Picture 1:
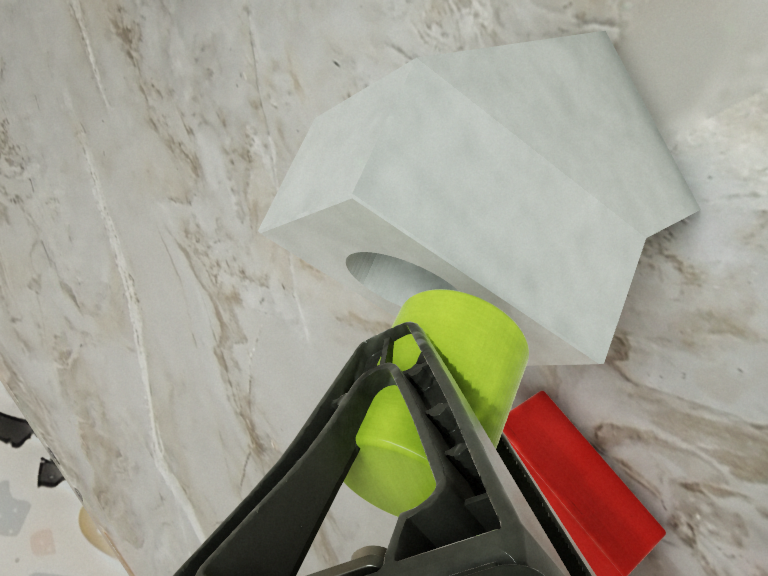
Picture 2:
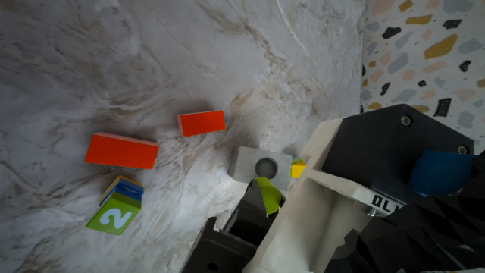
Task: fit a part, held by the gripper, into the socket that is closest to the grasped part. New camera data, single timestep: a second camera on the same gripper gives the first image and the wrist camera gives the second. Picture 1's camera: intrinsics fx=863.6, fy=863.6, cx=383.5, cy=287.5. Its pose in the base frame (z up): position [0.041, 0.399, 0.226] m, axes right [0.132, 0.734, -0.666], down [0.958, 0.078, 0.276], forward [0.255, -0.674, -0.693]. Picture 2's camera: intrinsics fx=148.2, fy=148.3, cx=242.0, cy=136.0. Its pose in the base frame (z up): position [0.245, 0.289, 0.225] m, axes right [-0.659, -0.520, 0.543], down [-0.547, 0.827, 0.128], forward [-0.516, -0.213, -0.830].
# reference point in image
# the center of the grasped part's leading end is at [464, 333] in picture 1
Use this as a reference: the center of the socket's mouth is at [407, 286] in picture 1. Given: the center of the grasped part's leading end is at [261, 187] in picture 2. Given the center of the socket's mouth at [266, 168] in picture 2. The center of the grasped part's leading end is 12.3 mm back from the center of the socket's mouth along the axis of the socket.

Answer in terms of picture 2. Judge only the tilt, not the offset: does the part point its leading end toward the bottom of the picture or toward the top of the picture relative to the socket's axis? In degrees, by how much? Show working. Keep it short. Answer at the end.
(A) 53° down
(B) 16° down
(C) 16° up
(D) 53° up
Leading end at [261, 187]
30 mm back along its center line: [266, 197]
If it were straight, that would be at [262, 189]
The difference has a component of 8.4 px toward the bottom of the picture
At about 1.02 px/mm, that's 8.4 / 1.02 = 8.2 mm
Its back end leans asin(8.2 / 30) = 16° that way, so its leading end points toward the top of the picture
=> C
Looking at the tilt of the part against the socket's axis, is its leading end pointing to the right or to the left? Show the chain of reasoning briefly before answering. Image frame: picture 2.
Leading end at [261, 187]
30 mm back along its center line: [266, 197]
If it were straight, that would be at [262, 189]
The difference has a component of 3.5 px to the right
At about 0.96 px/mm, that's 3.5 / 0.96 = 3.6 mm
Its back end leans asin(3.6 / 30) = 7° that way, so its leading end points to the left
=> Left
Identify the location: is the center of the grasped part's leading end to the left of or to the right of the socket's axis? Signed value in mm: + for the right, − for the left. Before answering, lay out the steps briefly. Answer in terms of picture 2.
Leading end at [261, 187], socket at [266, 168]
Gap along the axis ≈ 12.3 mm
Pushed straight in, it lands at [260, 187]
Its miss has a component of 6.5 px to the left
Scale that way ≈ 0.75 px/mm
Offset = 6.5 / 0.75 = 8.7 mm
=> -8.7
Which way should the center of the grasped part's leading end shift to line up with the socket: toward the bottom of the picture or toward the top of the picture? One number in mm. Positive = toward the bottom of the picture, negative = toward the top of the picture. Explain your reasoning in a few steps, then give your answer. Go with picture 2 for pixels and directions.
Leading end at [261, 187], socket at [266, 168]
Gap along the axis ≈ 12.3 mm
Pushed straight in, it lands at [260, 187]
Its miss has a component of 19.6 px toward the bottom of the picture
Scale that way ≈ 0.77 px/mm
Offset = 19.6 / 0.77 = 25.5 mm
=> -25.5
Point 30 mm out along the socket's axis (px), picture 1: [357, 401]
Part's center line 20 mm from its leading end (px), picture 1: [431, 410]
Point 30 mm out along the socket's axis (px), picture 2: [268, 165]
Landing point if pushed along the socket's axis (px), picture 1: [484, 282]
